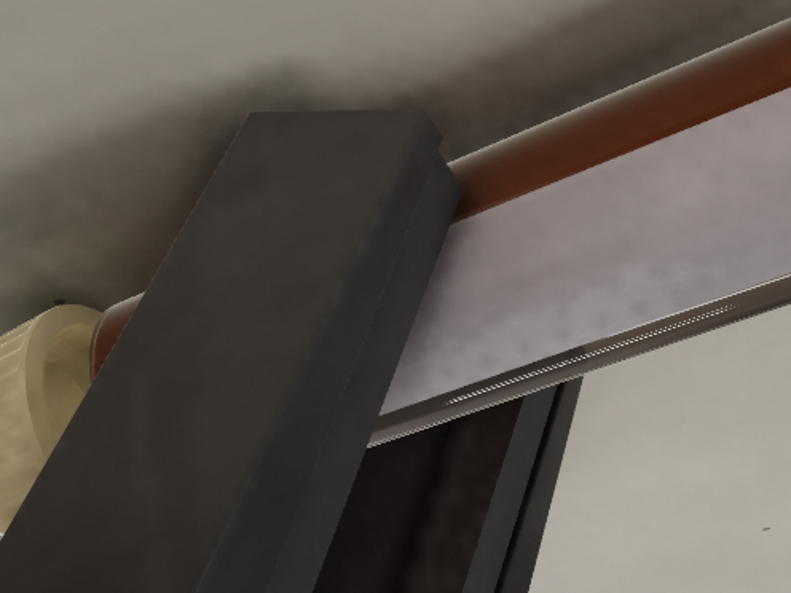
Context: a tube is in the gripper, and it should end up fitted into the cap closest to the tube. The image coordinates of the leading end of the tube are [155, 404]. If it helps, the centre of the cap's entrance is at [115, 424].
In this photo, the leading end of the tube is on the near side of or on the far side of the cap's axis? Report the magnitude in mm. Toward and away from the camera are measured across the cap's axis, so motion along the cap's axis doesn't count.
Near side, 0.4 mm

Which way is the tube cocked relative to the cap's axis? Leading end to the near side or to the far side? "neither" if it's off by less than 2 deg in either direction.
neither

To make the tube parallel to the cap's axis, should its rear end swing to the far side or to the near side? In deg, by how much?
Far side, 1.1 deg

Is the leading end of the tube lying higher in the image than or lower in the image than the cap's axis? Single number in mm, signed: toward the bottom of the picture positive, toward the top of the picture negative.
-0.1

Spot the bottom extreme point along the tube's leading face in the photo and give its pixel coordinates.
[194, 505]

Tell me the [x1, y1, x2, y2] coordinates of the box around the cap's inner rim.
[42, 324, 178, 529]

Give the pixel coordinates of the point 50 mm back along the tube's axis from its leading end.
[524, 266]

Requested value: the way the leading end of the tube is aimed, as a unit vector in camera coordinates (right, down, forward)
[-0.87, 0.36, 0.34]

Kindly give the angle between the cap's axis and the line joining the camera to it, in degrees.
58.7 deg

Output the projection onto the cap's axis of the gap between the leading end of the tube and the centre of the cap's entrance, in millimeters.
6.8 mm

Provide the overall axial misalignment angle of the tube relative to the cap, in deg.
4.2 deg
